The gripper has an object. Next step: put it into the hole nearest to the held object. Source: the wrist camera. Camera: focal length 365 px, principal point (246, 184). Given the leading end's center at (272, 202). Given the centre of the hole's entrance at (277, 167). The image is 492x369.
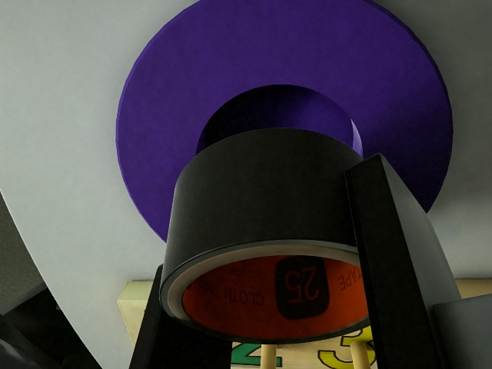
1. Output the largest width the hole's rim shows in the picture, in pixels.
168
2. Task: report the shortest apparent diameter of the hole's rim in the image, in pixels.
149
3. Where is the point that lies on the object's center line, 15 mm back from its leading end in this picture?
(275, 258)
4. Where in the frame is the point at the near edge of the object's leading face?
(276, 125)
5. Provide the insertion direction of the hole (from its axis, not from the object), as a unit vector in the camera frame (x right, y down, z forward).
[0.08, -0.50, 0.86]
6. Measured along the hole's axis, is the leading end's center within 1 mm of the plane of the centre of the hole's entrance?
no
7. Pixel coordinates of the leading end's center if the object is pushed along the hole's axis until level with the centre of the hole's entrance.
(273, 165)
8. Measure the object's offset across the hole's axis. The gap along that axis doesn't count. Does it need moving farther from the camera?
Yes.
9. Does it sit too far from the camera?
No.
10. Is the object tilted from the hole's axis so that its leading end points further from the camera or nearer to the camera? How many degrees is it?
18.8 deg nearer
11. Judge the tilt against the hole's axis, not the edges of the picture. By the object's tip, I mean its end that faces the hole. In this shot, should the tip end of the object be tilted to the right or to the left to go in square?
It should be tilted to the right.
